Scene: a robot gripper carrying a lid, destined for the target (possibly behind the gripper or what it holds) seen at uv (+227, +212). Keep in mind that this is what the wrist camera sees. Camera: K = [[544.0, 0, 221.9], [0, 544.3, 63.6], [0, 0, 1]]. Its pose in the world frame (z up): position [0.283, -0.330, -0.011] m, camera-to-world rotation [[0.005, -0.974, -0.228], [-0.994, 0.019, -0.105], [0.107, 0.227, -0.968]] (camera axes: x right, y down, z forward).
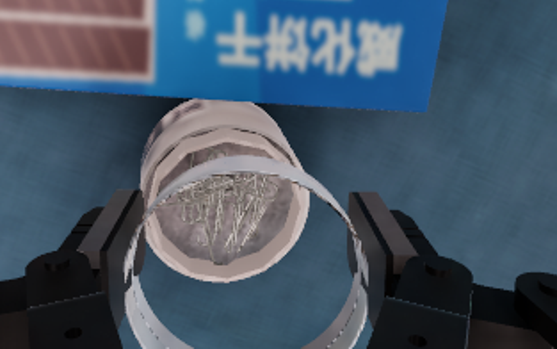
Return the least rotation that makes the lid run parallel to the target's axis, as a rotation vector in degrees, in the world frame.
[8, -5, 0]
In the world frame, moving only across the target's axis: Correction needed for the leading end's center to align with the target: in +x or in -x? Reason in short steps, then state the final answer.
Move right ≈ -1.6 mm, along [0.22, -0.97, 0.00]
Move away from the camera ≈ 3.5 mm, along [-0.97, -0.22, 0.00]
x: -1.6 × 0.22 + 3.5 × -0.97 = -3.7 mm
Final answer: -x
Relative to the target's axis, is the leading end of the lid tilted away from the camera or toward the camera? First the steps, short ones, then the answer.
If it were straight, the lid would be seen about 34° from end-on
It's seen about 28° from end-on
Its back end leans 34 - 28 = 6° toward the camera, so its leading end points away from the camera
Final answer: away
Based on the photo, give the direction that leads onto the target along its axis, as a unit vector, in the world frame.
[0.00, 0.00, -1.00]
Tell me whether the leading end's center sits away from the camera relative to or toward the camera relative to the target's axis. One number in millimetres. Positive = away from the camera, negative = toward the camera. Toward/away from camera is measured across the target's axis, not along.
-3.5
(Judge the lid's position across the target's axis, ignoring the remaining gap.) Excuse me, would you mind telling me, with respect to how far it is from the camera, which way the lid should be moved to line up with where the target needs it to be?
Farther from the camera
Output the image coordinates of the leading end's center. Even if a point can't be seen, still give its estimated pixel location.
(244, 261)
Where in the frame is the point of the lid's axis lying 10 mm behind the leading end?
(245, 282)
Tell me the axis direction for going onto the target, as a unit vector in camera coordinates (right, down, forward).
[-0.11, -0.23, 0.97]
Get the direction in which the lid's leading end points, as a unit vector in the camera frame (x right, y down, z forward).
[0.04, -0.15, 0.99]
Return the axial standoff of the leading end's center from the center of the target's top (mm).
33.1 mm
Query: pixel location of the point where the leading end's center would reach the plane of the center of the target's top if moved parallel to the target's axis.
(229, 201)
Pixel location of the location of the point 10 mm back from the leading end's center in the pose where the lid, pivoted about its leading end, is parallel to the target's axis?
(251, 285)
